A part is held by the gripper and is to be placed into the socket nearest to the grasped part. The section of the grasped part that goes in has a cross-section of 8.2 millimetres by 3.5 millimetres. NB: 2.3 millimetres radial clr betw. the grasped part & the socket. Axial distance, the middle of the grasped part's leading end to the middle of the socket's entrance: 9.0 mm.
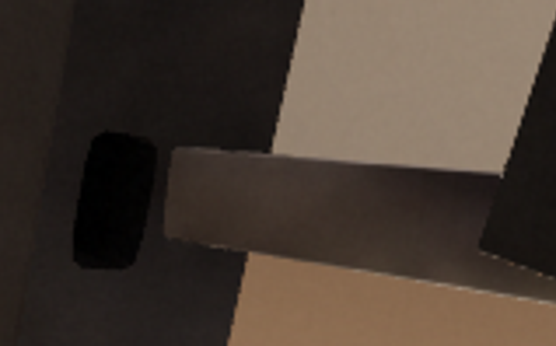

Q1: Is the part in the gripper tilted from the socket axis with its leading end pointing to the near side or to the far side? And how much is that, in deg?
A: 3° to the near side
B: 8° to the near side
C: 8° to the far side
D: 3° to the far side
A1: A
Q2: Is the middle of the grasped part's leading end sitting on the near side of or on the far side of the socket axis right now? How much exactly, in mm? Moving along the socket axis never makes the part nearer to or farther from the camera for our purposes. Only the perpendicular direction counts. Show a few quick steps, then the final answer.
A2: Leading end at (177, 193), socket at (114, 203)
Gap along the axis ≈ 9.0 mm
Pushed straight in, it lands at (117, 170)
Its miss has a component of 8.3 px to the near side
Scale that way ≈ 8.63 px/mm
Offset = 8.3 / 8.63 = 1.0 mm
Final answer: 1.0 mm to the near side
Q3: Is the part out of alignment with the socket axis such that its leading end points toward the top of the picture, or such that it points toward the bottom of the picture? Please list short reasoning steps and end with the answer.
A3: Leading end at (177, 193)
20 mm back along its center line: (355, 216)
If it were straight, that would be at (333, 255)
The difference has a component of 43.9 px toward the top of the picture
At about 13.01 px/mm, that's 43.9 / 13.01 = 3.4 mm
Its tail end leans asin(3.4 / 20) = 10° that way, so its leading end points toward the bottom of the picture
Final answer: Down
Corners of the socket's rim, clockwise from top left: (91, 128), (162, 139), (136, 271), (66, 267)
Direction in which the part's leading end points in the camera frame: [-0.75, -0.23, 0.62]
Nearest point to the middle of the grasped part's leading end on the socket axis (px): (173, 227)
